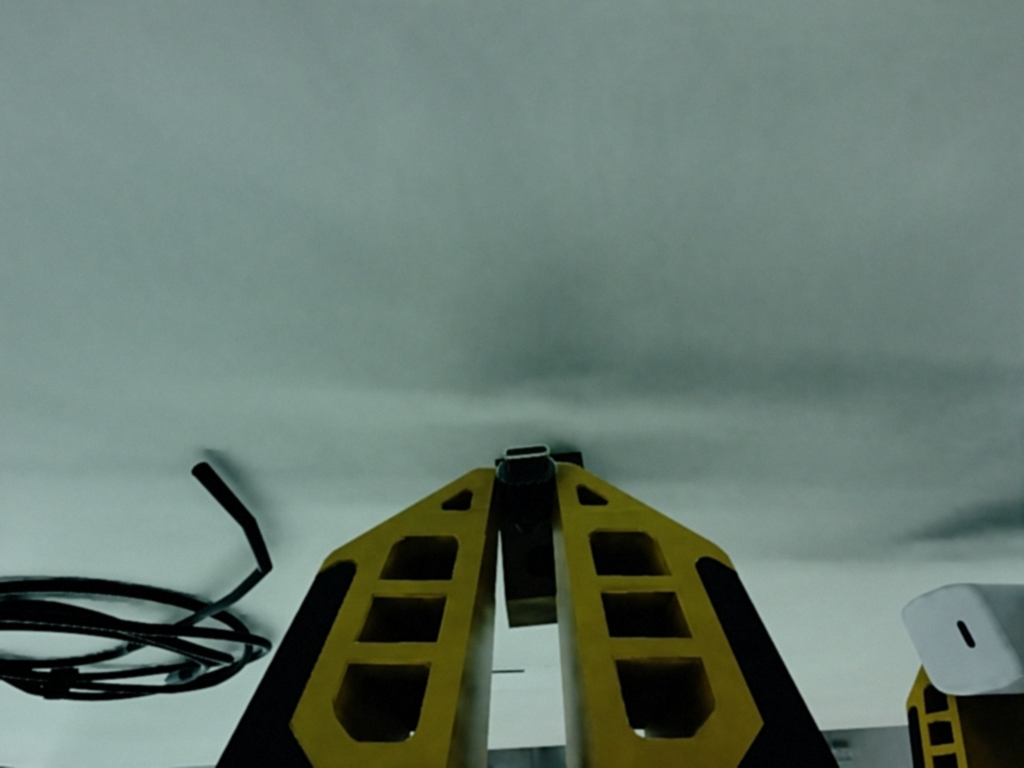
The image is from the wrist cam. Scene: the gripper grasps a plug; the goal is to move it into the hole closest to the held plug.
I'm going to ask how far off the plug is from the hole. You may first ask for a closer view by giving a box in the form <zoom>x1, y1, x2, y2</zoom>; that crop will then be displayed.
<zoom>440, 420, 620, 600</zoom>
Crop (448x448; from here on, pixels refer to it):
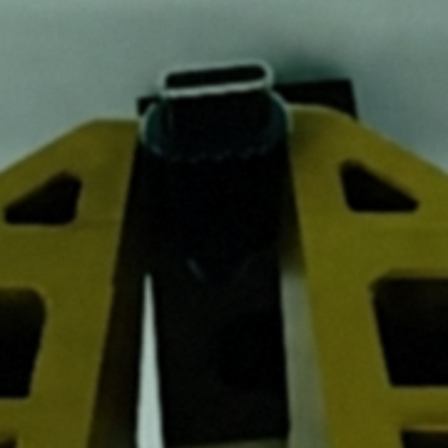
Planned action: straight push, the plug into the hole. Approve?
Not yet. Move the plug 5.8 mm right and 3.2 mm closer to the camera. Then push it straight in.
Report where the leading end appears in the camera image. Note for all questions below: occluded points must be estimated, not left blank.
x=219, y=262
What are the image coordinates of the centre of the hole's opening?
x=279, y=348
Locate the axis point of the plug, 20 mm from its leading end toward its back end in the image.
x=217, y=165
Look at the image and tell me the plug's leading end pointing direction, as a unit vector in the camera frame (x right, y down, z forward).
[0.03, 0.60, 0.80]
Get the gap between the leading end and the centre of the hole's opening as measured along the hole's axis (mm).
12.5
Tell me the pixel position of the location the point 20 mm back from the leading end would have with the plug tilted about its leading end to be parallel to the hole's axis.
x=216, y=159
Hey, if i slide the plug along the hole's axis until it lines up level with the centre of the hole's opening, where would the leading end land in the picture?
x=221, y=314
